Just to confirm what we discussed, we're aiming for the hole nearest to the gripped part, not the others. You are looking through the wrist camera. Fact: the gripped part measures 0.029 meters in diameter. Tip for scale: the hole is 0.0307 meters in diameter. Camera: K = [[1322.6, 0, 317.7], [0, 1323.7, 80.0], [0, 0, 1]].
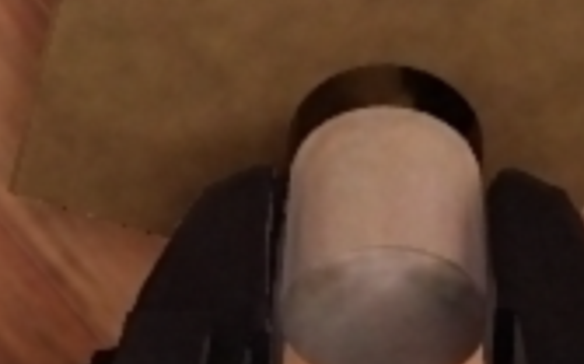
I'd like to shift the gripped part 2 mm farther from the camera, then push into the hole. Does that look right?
No. That move goes the wrong way. Swing the gripped part's back end 7° closer to the camera, pivoting on its leading end. Shift the gripped part 2 mm closer to the camera. Then slide it straight in.
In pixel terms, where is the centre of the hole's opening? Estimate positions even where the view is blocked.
(384, 149)
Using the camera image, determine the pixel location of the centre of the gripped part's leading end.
(384, 176)
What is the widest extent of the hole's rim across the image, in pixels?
197
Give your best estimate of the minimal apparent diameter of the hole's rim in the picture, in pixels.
163
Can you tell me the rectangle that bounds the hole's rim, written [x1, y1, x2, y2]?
[286, 64, 483, 227]
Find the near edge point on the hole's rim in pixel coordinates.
(387, 64)
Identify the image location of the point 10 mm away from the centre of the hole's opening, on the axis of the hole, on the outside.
(383, 186)
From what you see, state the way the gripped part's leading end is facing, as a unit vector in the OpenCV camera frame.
[0.04, -0.61, 0.79]
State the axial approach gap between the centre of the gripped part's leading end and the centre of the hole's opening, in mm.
4
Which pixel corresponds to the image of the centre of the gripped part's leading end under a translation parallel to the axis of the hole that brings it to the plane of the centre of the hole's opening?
(385, 161)
